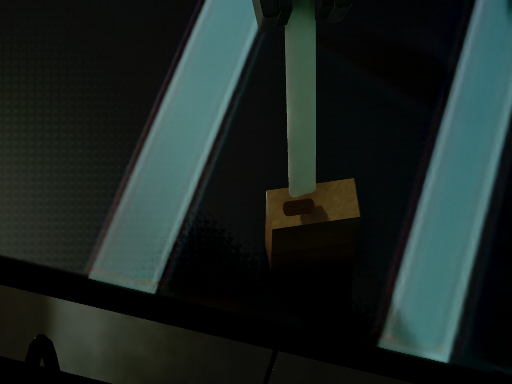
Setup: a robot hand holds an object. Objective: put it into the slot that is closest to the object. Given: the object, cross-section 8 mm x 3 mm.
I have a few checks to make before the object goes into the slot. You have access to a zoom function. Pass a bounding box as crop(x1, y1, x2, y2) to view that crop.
crop(240, 140, 350, 250)
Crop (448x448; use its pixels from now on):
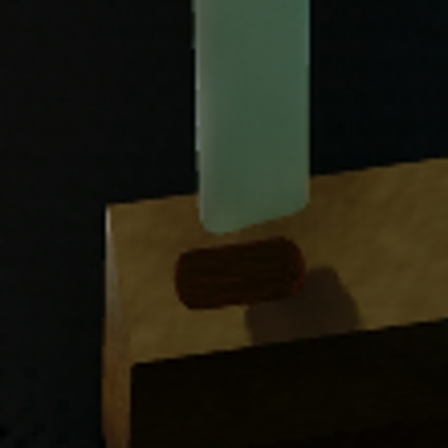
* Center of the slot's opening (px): [239, 274]
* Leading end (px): [253, 205]
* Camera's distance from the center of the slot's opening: 49.5 cm
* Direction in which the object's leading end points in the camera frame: [0.03, 0.51, 0.86]
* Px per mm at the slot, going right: 13.8
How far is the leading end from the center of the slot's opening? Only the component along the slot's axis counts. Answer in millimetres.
Can't tell exactly from nearly end-on: about 0 to 13 mm. A look from the side would settle it.
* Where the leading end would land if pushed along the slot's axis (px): [252, 217]
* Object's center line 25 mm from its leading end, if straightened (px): [262, 109]
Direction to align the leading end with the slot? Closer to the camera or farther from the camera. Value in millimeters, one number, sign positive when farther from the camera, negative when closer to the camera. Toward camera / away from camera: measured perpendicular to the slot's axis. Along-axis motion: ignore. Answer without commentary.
-4.3
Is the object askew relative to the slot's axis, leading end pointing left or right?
Right
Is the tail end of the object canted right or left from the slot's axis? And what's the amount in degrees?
Left, 3.2°
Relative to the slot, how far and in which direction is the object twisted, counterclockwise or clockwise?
It's twisted 9.4° counterclockwise.
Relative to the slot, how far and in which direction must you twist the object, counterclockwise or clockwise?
Twist it 9.4° clockwise.
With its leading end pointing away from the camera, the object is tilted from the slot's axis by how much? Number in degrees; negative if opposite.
-15.1
